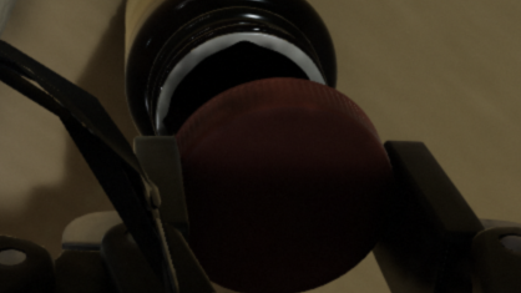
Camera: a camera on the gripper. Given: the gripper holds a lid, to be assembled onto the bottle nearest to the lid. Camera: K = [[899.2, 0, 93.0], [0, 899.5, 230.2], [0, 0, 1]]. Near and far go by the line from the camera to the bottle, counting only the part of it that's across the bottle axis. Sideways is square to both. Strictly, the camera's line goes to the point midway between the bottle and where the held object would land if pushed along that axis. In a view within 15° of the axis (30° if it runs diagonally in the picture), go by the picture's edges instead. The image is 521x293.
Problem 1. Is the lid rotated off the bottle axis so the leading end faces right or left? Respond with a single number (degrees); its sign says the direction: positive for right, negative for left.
2
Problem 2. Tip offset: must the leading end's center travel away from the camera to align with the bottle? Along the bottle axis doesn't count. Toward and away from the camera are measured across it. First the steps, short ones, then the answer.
Leading end at (271, 177), bottle at (242, 118)
Gap along the axis ≈ 16.1 mm
Pushed straight on, it lands at (260, 145)
Its miss has a component of 31.3 px away from the camera
Scale that way ≈ 4.57 px/mm
Offset = 31.3 / 4.57 = 6.8 mm
=> no
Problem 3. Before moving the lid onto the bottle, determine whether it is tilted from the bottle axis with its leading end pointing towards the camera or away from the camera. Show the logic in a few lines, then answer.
If it were straight, the lid would be seen about 25° from end-on
It's seen about 32° from end-on
Its back end leans 32 - 25 = 7° away from the camera, so its leading end points towards the camera
=> towards
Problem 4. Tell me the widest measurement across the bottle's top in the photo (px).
177
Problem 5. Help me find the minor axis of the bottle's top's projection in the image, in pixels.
162
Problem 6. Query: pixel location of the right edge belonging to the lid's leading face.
(380, 143)
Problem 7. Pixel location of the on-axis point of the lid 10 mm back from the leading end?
(279, 206)
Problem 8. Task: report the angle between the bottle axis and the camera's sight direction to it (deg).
21
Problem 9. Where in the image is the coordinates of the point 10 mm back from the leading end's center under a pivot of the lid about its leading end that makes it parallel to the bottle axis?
(279, 200)
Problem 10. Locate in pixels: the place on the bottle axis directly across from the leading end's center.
(252, 148)
